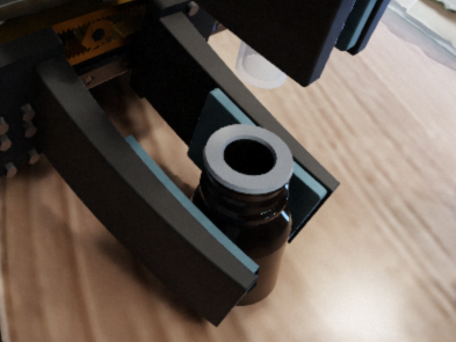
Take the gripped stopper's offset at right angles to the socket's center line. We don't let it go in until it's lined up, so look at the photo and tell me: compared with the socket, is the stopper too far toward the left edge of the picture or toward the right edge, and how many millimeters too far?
Toward the left edge, 1.0 mm
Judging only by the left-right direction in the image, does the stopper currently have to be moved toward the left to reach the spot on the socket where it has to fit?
No
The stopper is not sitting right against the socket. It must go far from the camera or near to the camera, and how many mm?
Near to the camera, by 4.2 mm.
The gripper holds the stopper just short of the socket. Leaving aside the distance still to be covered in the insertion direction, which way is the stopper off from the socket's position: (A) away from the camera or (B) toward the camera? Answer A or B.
A
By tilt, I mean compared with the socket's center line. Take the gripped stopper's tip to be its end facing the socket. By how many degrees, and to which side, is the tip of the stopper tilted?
4° to the left
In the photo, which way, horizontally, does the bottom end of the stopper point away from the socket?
Left
